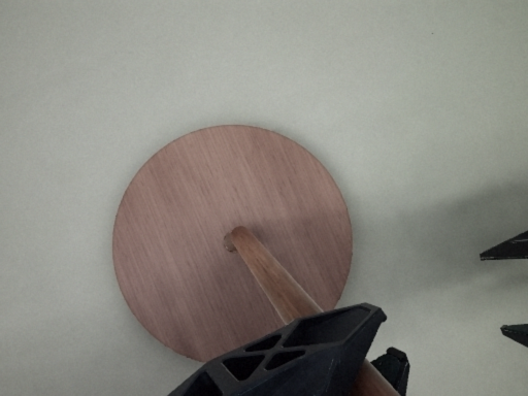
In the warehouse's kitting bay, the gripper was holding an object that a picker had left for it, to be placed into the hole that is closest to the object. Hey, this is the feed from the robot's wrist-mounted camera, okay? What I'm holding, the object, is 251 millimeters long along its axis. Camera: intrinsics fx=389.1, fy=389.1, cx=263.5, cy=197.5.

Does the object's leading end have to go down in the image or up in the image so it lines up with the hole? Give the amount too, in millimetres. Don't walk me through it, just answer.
Down, 3.5 mm
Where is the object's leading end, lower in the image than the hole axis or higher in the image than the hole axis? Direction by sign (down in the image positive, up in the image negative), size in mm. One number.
-3.5
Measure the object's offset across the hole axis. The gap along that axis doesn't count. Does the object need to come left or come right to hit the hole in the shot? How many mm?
Left, 3.3 mm
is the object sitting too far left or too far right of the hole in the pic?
too far right
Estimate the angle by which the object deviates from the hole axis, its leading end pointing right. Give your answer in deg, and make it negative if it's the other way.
-10
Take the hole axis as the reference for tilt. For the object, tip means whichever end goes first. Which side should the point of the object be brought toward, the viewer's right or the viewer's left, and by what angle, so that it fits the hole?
The viewer's right, 10°
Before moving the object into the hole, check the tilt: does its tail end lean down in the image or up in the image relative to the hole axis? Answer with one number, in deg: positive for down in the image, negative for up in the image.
14
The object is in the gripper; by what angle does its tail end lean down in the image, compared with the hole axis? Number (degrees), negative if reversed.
14
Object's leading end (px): (240, 235)
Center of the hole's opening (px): (234, 241)
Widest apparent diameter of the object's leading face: 20 px
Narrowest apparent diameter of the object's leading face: 19 px
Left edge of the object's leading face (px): (230, 235)
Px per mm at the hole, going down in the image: 1.7
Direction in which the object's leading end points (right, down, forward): [-0.24, -0.14, 0.96]
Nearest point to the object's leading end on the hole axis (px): (234, 241)
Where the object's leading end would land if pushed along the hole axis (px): (240, 235)
